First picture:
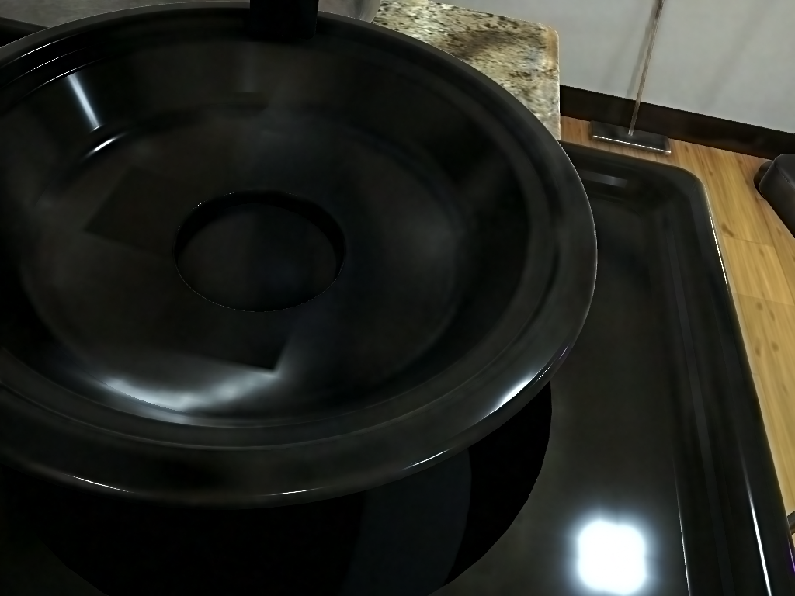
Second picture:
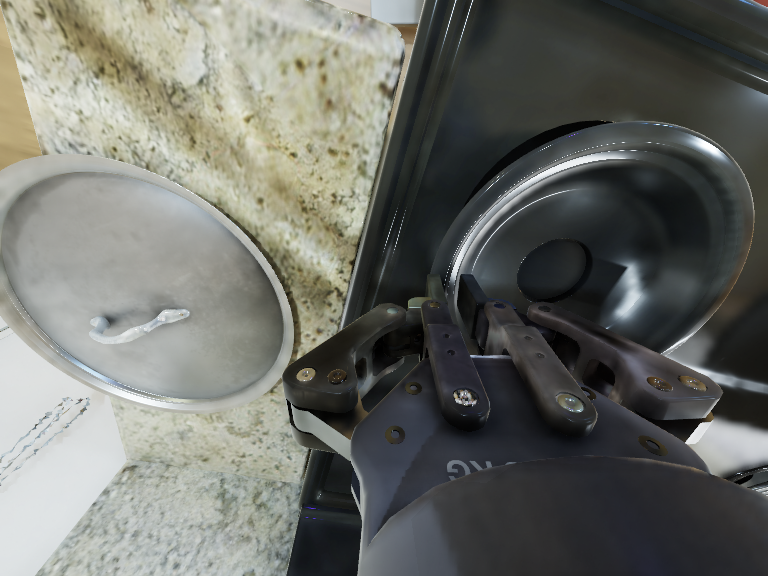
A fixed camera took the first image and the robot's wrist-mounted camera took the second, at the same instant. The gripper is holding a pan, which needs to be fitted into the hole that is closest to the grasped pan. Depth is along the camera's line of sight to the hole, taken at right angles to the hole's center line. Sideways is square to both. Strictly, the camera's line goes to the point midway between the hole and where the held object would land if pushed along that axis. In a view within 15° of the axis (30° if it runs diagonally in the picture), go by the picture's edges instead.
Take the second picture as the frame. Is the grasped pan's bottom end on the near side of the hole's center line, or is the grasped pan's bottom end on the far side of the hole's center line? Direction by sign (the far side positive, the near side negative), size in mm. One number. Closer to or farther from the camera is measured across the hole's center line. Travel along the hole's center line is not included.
-7.7
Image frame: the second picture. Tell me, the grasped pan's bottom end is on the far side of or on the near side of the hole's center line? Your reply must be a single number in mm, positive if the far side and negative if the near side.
-7.7
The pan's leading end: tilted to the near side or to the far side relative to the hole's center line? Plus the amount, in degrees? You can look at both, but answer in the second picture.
near side, 1°
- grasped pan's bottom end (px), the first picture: (261,256)
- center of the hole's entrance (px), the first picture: (292,351)
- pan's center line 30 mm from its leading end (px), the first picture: (260,176)
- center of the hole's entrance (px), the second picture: (556,244)
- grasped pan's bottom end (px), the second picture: (550,270)
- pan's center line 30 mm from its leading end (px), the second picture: (576,290)
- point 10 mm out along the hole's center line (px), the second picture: (563,249)
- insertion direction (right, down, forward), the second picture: [0.01, -0.48, 0.88]
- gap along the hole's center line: 26.1 mm
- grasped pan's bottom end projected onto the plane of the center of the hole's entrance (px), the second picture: (533,256)
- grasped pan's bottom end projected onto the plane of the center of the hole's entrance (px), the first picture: (263,314)
